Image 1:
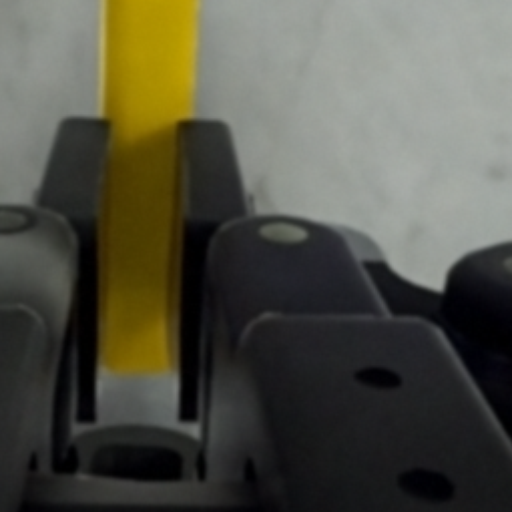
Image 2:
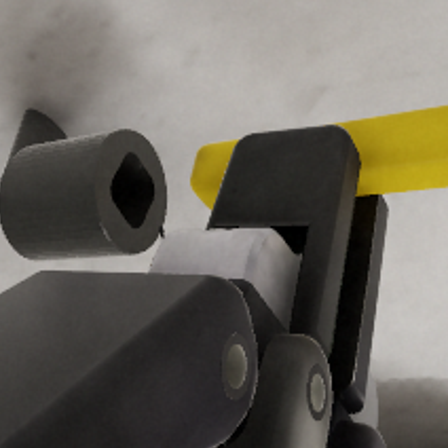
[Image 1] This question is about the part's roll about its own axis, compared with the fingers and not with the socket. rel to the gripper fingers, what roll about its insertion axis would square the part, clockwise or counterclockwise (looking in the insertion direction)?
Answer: clockwise

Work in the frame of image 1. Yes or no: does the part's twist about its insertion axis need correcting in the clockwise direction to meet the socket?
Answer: Yes

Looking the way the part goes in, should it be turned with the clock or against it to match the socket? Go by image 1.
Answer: With it

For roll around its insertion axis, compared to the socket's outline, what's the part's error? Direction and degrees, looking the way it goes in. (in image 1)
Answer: Counterclockwise 11°
